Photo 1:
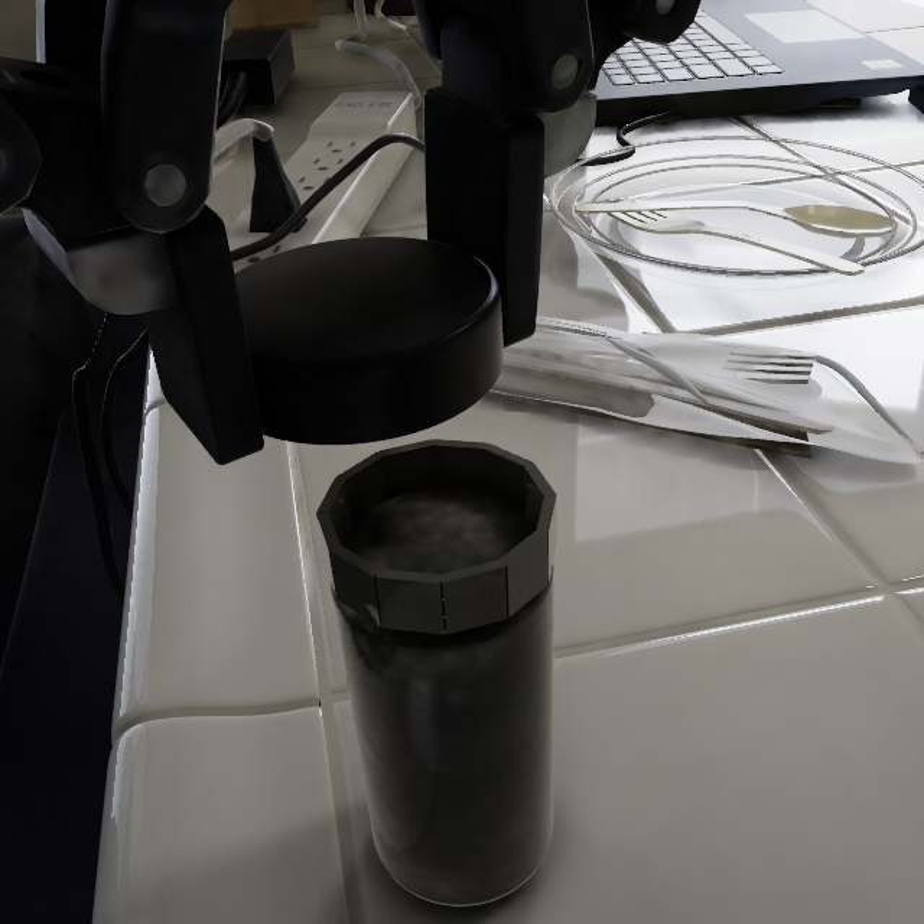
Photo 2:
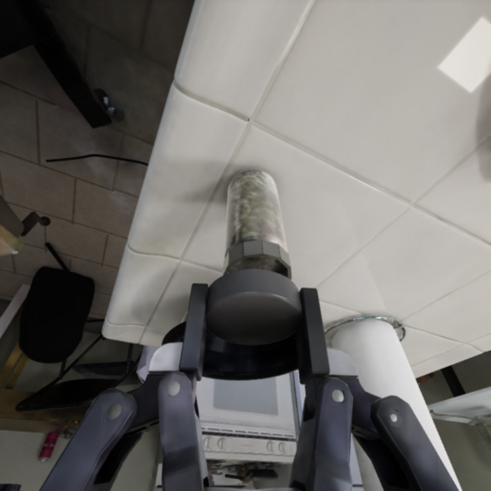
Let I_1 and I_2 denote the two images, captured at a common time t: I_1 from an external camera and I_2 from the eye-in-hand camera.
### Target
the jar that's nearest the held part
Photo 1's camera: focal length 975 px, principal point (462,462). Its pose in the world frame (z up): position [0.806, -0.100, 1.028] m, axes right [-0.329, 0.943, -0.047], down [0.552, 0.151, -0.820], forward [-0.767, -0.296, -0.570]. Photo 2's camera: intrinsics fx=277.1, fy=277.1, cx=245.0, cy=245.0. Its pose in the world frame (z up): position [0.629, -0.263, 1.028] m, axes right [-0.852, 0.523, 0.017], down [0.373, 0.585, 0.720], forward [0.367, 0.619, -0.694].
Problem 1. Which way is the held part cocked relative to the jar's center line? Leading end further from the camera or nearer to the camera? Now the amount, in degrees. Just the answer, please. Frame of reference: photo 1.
0°

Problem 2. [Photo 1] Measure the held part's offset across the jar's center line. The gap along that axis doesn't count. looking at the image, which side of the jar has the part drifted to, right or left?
left

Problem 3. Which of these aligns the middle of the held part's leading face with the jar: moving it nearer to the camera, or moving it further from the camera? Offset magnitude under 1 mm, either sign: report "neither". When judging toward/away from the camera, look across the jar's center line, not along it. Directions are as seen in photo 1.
Nearer

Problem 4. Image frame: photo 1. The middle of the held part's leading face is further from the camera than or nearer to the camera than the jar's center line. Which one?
Further

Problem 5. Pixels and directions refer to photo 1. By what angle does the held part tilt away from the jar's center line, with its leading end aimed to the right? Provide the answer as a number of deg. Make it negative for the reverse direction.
1
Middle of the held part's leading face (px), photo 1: (360,367)
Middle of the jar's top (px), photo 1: (436,502)
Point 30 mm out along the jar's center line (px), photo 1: (423,340)
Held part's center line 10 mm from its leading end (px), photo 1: (352,309)
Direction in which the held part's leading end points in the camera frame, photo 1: [0.07, 0.82, 0.57]
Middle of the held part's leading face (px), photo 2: (252,298)
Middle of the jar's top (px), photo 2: (257,277)
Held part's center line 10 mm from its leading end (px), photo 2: (253,317)
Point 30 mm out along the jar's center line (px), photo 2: (260,325)
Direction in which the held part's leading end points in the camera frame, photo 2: [0.00, -0.71, 0.71]
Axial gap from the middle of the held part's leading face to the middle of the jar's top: 22 mm
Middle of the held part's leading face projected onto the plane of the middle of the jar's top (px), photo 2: (251,263)
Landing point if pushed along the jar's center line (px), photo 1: (374,480)

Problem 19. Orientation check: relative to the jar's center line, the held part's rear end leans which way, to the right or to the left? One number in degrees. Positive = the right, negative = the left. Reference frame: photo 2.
-1
